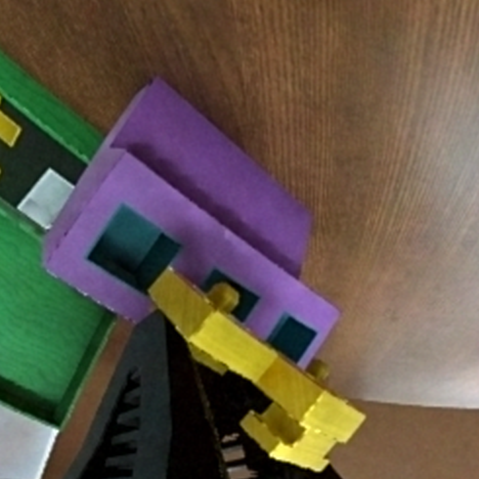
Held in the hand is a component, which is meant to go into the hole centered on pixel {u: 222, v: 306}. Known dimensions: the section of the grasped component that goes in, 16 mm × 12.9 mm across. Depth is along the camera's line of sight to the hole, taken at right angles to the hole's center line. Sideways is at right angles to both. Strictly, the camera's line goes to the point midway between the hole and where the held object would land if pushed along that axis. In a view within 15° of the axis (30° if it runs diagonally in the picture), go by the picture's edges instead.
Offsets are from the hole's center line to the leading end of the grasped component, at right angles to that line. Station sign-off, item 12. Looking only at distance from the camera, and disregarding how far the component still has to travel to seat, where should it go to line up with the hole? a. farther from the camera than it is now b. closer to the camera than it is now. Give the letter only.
a
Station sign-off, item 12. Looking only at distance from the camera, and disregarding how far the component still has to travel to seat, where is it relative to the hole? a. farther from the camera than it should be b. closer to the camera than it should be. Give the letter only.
b
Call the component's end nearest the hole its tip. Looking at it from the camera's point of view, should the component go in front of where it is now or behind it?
behind
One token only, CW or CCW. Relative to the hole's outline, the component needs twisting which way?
CCW
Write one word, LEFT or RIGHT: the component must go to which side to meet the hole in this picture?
RIGHT
